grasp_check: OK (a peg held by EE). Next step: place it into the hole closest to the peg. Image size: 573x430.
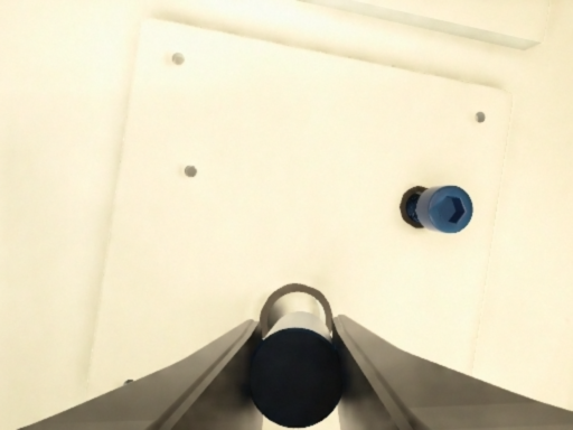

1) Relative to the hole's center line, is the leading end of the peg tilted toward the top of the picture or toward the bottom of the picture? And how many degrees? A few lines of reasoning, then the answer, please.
Leading end at [300, 342]
50 mm back along its center line: [295, 377]
If it were straight, that would be at [358, 425]
The difference has a component of 47.7 px toward the top of the picture
At about 6.11 px/mm, that's 47.7 / 6.11 = 7.8 mm
Its tail end leans asin(7.8 / 50) = 9° that way, so its leading end points toward the bottom of the picture
=> Down, 9°
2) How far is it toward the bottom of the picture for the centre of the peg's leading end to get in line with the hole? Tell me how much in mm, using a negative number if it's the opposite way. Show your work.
Leading end at [300, 342], hole at [296, 321]
Gap along the axis ≈ 14.6 mm
Pushed straight in, it lands at [290, 328]
Its miss has a component of 6.6 px toward the bottom of the picture
Scale that way ≈ 3.48 px/mm
Offset = 6.6 / 3.48 = 1.9 mm
=> -1.9
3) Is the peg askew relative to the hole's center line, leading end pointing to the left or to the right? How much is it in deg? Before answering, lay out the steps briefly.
Leading end at [300, 342]
50 mm back along its center line: [295, 377]
If it were straight, that would be at [358, 425]
The difference has a component of 60.8 px to the left
At about 6.02 px/mm, that's 60.8 / 6.02 = 10.1 mm
Its tail end leans asin(10.1 / 50) = 12° that way, so its leading end points to the right
=> Right, 12°
